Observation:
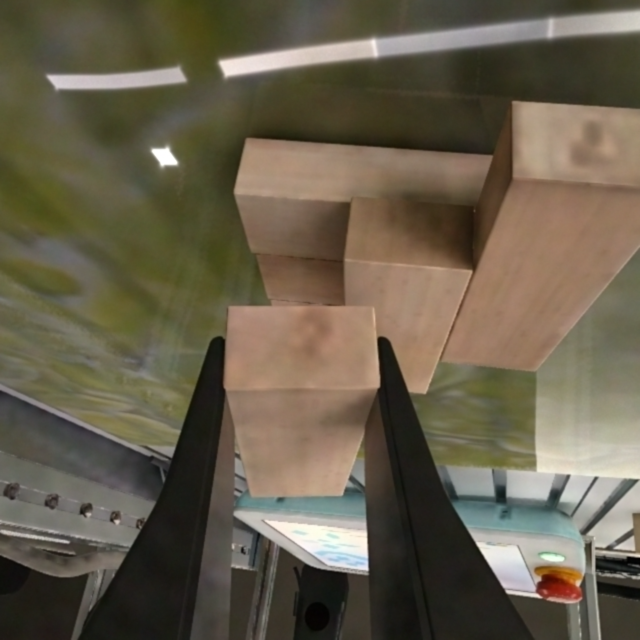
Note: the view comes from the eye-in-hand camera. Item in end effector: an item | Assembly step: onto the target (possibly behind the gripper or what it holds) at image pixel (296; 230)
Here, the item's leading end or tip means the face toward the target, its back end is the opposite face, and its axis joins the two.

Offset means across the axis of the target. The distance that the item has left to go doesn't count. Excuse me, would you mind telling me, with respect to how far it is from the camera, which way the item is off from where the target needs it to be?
Too far from the camera
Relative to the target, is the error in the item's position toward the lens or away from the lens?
Away from the lens
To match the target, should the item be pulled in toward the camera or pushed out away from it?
Pulled in
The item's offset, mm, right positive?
5.9 mm
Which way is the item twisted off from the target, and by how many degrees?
Clockwise, 4°
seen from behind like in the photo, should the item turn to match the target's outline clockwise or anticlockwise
anticlockwise
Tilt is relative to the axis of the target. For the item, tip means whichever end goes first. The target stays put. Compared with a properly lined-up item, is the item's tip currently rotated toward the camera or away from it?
The tip is rotated 5° away from the camera.
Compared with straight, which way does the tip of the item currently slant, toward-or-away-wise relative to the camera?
Away from the camera
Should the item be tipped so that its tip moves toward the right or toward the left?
Its tip should move toward the right.
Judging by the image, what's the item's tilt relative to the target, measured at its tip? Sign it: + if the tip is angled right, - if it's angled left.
-8°
